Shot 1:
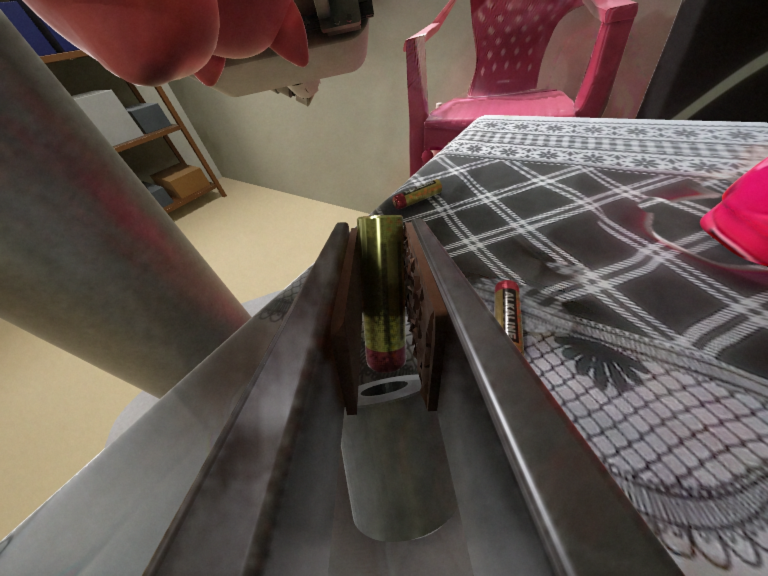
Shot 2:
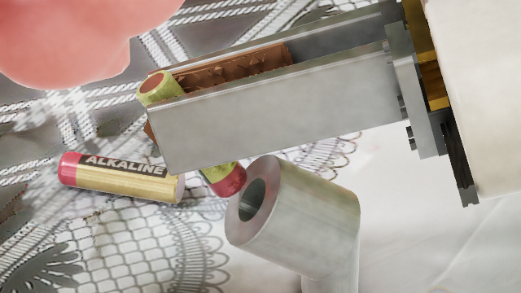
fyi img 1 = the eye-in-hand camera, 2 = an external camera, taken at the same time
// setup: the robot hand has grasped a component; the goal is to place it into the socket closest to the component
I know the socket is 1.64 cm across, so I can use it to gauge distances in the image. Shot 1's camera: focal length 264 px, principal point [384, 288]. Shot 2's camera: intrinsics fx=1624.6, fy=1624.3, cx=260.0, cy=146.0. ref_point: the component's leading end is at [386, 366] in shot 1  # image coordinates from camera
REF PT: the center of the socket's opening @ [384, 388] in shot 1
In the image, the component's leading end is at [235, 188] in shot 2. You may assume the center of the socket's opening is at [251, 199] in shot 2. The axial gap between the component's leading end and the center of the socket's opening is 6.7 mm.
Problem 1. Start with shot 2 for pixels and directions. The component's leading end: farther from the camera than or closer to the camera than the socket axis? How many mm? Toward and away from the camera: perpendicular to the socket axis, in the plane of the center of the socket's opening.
Farther, 1.9 mm
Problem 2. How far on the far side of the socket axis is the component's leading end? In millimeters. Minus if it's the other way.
1.9
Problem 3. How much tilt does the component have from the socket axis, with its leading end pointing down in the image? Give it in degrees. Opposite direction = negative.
24
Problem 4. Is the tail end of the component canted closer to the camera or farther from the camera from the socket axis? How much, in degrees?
Closer, 4°
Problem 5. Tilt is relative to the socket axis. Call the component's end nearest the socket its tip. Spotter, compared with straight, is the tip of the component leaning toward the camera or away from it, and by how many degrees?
Away from the camera, 4°
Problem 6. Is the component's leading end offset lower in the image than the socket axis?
No
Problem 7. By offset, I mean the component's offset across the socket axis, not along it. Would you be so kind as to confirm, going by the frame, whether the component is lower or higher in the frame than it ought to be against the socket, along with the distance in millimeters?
Higher, 1.2 mm
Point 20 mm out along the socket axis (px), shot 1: [372, 329]
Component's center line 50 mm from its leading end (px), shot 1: [379, 216]
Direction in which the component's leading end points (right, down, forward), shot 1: [0.04, 0.97, 0.25]
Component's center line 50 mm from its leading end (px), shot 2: [151, 83]
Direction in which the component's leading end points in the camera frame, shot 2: [0.55, 0.71, 0.44]
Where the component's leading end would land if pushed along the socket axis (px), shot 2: [251, 195]
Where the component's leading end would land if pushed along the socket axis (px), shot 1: [390, 386]
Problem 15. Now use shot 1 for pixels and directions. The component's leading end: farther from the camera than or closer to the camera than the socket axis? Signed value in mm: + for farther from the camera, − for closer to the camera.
-0.2
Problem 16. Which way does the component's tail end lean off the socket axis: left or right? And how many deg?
Right, 8°
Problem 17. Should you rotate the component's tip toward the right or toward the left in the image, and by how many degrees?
Toward the right, 8°
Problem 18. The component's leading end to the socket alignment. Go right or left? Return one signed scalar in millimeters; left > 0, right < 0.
2.2
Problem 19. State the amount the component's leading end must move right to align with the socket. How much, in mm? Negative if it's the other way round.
-2.2
